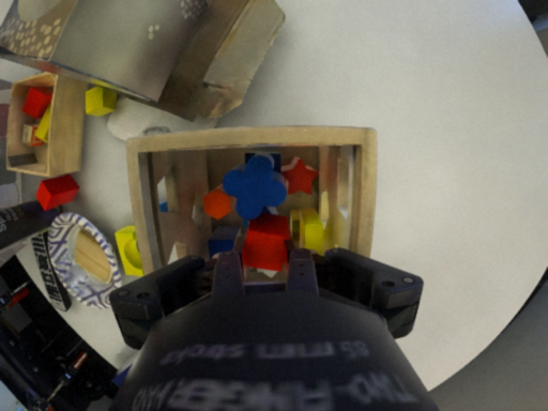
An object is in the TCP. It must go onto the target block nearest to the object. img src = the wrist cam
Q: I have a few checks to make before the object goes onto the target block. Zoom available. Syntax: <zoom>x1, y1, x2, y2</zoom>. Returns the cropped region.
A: <zoom>200, 180, 310, 290</zoom>
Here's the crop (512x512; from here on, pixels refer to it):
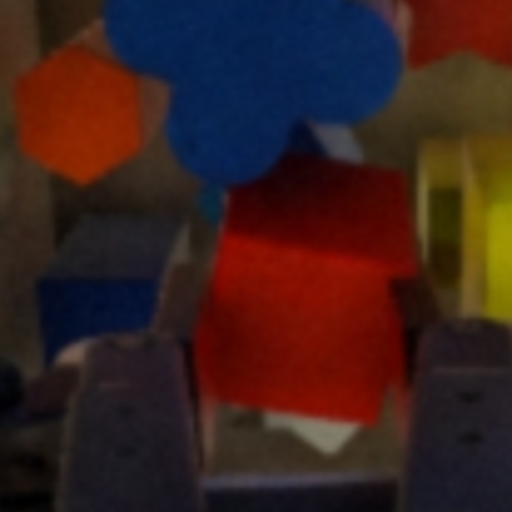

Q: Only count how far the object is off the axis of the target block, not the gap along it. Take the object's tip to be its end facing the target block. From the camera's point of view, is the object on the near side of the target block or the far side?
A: The near side.

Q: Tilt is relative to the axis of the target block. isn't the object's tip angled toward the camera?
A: yes

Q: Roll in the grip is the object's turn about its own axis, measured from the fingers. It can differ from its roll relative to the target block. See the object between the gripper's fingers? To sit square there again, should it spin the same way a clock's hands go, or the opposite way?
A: It should spin the opposite way to a clock's hands, by 12.6°.

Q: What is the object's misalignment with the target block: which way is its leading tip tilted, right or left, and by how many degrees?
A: Left, 4.6 degrees

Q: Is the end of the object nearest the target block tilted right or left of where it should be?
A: left

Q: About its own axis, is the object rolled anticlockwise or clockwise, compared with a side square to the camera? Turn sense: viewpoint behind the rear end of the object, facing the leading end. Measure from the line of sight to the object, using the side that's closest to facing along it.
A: clockwise

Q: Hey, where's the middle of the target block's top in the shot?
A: (279, 206)

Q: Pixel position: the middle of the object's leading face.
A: (305, 233)

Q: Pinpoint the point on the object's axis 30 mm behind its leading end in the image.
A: (307, 321)

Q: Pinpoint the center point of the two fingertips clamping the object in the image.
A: (299, 320)

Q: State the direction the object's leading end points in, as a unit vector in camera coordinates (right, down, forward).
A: [-0.04, -0.35, 0.94]

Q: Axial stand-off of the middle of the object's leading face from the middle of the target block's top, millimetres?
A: Unclear at this size: about 23 to 47 mm. A closer look would settle it.

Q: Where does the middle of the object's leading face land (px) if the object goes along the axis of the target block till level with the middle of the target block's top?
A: (312, 183)
